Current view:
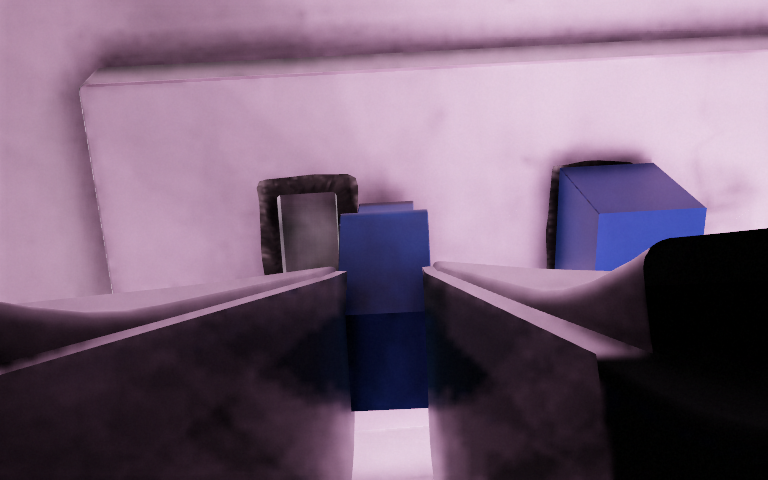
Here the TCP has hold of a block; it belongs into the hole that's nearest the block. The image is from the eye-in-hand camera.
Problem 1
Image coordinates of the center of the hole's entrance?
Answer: x=311, y=265

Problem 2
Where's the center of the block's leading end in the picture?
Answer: x=390, y=276

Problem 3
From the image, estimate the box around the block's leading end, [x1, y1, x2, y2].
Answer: [359, 200, 420, 348]

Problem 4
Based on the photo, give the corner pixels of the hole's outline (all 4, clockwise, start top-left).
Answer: x=275, y=194, x=337, y=191, x=344, y=332, x=287, y=336

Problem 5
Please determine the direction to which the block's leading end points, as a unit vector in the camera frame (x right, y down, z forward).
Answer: [0.02, -0.26, 0.96]

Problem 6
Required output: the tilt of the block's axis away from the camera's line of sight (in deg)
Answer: 18

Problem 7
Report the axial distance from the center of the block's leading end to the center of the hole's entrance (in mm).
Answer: 4.2

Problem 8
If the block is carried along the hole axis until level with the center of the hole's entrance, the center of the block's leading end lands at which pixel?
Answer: x=387, y=262

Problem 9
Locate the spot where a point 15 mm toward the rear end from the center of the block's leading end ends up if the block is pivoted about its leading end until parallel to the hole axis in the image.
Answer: x=404, y=335

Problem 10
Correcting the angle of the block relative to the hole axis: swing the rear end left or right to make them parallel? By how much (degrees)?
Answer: 5° right

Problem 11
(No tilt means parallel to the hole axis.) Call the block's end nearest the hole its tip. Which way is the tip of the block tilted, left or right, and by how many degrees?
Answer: Right, 5 degrees

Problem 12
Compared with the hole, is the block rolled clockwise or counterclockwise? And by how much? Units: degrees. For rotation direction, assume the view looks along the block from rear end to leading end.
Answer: 1° counterclockwise

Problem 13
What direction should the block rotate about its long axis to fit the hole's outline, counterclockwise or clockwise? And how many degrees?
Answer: 1° clockwise

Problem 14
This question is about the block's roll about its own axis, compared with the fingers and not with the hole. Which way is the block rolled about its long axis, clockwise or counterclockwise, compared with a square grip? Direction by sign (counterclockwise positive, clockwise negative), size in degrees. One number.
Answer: 1

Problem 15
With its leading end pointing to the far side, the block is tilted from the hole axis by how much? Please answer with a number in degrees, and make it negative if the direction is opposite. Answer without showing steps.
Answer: 8

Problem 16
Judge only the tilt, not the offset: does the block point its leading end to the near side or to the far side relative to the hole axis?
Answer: Far side

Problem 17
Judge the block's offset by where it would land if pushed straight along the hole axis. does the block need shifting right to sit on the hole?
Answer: no

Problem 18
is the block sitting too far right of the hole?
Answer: yes

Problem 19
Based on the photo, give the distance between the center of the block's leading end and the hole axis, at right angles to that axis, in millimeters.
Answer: 9.5
